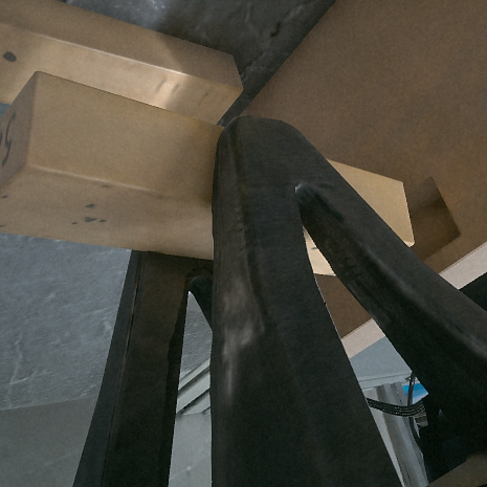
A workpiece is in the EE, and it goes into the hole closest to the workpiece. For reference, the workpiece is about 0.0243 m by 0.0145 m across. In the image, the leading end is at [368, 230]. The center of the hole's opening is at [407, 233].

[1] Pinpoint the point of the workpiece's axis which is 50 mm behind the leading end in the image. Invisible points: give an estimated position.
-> [163, 187]
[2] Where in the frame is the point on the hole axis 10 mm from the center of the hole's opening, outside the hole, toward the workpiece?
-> [378, 230]
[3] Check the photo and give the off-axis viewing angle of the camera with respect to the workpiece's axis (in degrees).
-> 44 deg
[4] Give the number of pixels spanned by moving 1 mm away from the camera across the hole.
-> 3.3
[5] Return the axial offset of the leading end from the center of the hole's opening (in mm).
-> 13.7 mm
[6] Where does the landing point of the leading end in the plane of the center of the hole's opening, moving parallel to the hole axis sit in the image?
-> [408, 233]
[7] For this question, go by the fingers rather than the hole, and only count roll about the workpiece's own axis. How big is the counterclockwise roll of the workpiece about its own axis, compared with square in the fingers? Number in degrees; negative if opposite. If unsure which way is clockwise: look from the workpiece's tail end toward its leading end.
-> -10
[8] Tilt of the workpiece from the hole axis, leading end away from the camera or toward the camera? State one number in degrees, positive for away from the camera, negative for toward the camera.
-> 0
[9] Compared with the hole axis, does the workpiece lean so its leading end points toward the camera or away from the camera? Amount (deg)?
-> 0 deg
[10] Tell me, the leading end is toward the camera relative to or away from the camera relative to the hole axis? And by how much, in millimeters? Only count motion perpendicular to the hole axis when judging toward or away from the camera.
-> toward, 0.3 mm
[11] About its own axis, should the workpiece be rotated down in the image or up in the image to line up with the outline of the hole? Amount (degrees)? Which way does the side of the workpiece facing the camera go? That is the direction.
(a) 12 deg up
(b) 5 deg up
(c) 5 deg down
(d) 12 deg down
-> a
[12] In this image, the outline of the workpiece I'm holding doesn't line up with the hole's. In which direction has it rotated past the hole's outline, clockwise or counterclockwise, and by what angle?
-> Clockwise, 12°.
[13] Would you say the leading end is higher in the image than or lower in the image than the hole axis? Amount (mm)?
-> lower, 0.1 mm
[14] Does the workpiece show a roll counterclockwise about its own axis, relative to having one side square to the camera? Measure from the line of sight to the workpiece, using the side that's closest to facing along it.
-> yes
